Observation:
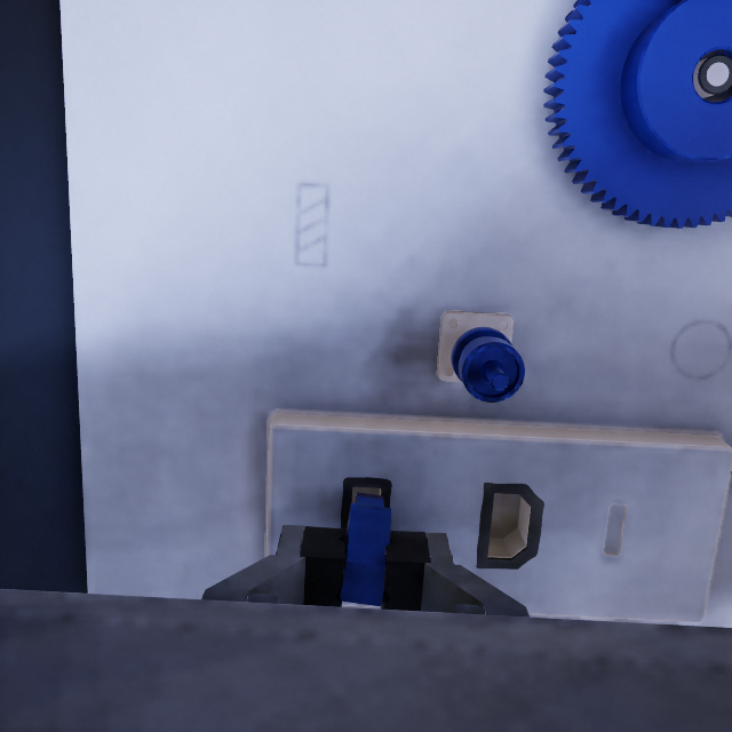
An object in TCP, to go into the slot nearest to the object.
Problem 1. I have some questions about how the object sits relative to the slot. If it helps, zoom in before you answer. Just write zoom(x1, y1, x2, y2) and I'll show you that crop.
zoom(280, 460, 430, 610)
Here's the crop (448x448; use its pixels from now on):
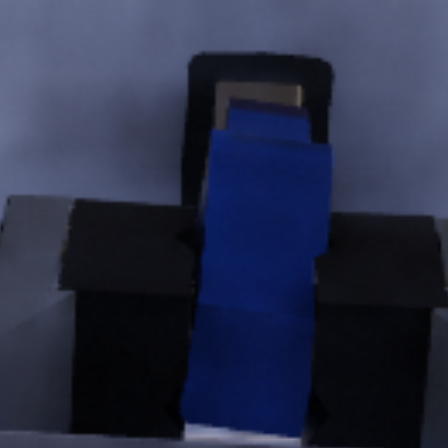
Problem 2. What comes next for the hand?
Turn the object 5.9° anticlockwise, as seen from its rear end. Shift the object 0.7 mm further from the camera. Then slide it straight in.
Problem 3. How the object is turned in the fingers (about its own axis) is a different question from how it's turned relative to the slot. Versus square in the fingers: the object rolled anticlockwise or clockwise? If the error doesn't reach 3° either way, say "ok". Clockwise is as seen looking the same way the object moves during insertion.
clockwise
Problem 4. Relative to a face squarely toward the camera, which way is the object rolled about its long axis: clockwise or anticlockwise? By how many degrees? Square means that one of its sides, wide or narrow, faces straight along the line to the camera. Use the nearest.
clockwise, 8.7°
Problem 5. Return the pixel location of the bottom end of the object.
[251, 202]
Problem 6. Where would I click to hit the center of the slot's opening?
[253, 187]
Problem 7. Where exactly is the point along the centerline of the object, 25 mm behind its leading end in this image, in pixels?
[251, 366]
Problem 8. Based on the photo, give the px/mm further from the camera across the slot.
10.7
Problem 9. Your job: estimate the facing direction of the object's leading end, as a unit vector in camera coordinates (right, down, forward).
[0.00, -0.25, 0.97]
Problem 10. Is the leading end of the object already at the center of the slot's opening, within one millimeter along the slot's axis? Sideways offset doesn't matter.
no
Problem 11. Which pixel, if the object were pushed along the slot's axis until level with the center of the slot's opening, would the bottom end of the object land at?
[251, 179]
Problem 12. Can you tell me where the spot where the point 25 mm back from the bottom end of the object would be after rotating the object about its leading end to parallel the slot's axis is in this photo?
[250, 363]
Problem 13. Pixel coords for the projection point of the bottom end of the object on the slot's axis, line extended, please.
[253, 210]
